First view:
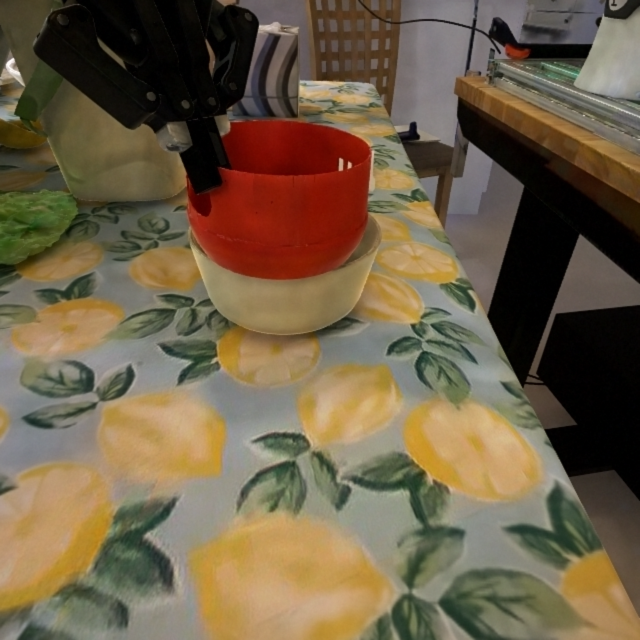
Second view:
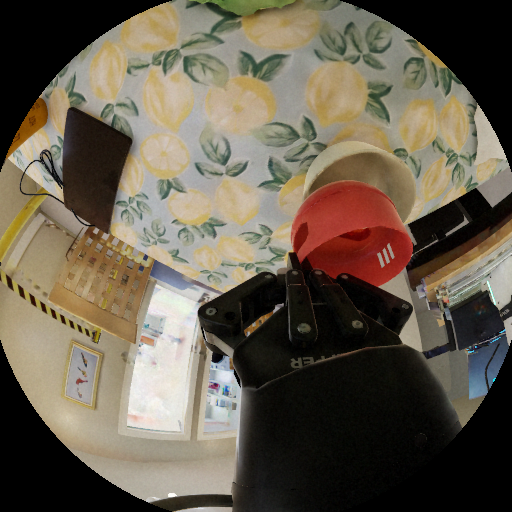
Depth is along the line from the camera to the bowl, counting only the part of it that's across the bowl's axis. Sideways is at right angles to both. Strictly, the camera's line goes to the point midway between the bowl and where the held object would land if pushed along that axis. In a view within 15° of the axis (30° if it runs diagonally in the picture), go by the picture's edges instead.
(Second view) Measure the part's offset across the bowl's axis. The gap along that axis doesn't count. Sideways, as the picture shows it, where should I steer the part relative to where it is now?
Further right
